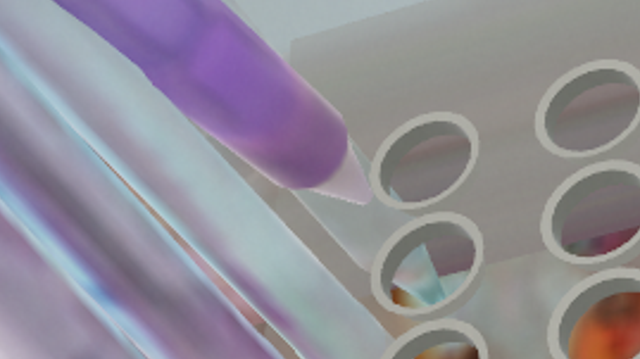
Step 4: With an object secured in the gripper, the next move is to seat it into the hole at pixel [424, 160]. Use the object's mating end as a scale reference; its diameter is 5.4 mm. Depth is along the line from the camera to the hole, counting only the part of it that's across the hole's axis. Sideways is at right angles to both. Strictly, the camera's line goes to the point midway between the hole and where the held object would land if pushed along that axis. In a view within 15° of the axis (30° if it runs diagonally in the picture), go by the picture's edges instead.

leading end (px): (368, 199)
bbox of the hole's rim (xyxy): [378, 119, 469, 201]
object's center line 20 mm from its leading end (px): (286, 129)
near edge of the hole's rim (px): (445, 188)
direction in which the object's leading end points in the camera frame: [0.38, 0.35, 0.86]
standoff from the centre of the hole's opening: 3.7 mm
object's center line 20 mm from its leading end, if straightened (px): (287, 92)
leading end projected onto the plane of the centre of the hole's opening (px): (382, 218)
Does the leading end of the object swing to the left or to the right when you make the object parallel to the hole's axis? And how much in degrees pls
6.9° left
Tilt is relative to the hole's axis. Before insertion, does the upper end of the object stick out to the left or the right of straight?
left
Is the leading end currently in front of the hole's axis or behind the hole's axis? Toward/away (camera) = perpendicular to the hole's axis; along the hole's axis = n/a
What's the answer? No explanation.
in front
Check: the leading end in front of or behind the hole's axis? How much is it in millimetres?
3.7 mm in front
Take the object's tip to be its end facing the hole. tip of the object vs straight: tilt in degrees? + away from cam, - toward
+12.1°
